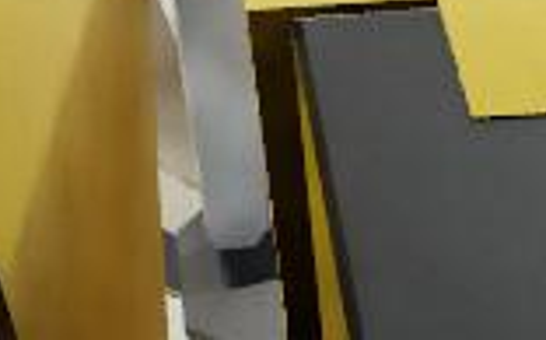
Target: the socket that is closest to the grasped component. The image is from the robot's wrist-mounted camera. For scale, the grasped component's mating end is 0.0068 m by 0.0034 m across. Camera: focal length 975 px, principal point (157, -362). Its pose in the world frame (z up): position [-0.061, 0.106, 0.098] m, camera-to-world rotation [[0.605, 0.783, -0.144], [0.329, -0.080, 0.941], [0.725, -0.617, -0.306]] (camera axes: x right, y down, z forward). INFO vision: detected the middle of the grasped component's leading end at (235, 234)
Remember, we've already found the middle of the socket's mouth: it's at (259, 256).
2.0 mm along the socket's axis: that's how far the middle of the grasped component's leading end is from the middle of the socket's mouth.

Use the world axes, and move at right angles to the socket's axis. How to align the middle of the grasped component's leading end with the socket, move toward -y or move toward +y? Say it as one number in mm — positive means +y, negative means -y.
-0.9
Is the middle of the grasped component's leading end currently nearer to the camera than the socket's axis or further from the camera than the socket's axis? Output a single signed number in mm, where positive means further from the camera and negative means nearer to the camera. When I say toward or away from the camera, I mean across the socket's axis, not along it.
2.0
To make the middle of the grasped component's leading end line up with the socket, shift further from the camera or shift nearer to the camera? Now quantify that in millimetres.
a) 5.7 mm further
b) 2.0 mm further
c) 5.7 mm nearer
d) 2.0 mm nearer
d
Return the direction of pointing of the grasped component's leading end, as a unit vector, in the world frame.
[0.67, 0.42, -0.62]
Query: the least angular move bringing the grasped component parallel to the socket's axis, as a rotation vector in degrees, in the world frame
[3, -10, -4]
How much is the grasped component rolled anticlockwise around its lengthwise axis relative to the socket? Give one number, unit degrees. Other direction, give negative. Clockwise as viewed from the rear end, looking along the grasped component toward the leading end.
-2
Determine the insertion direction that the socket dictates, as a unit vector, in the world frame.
[0.79, 0.39, -0.47]
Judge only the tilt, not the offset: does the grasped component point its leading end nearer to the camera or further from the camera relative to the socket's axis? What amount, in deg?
8 degrees further
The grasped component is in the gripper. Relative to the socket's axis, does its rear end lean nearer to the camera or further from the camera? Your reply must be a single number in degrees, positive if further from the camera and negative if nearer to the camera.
-8
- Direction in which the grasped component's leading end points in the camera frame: [0.09, 0.87, 0.48]
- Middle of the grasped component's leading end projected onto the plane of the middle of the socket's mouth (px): (240, 246)
